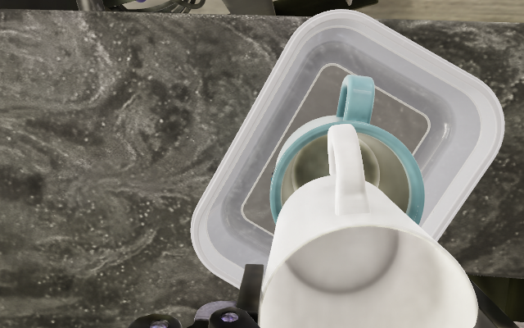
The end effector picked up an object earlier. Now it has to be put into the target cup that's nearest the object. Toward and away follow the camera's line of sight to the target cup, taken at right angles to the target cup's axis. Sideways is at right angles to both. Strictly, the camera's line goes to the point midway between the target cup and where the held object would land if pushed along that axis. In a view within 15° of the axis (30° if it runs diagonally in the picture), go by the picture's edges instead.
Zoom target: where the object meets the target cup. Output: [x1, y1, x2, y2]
[180, 18, 490, 328]
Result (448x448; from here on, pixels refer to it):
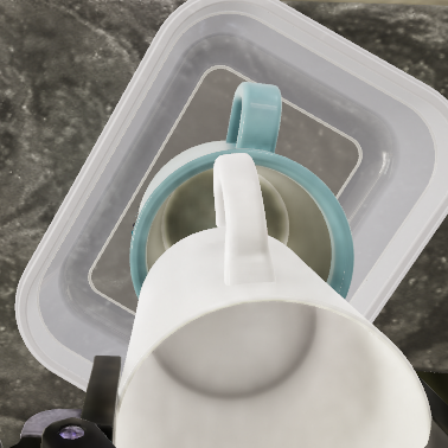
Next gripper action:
Swing the object's rear end 4 deg toward the viewer, pivoting on its leading end. Shift the object 10.9 mm to the right and 16.0 mm toward the viewer. Then push it straight in.
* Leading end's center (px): (227, 313)
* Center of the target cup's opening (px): (240, 260)
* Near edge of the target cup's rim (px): (206, 164)
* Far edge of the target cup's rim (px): (273, 353)
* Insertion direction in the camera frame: [0.10, -0.13, 0.99]
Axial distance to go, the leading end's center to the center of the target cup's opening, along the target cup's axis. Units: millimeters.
Unclear from nearly end-on: roughly 0 to 10 mm. A look from the side would help.
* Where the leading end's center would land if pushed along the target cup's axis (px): (226, 309)
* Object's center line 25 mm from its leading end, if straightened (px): (233, 337)
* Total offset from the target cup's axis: 19.3 mm
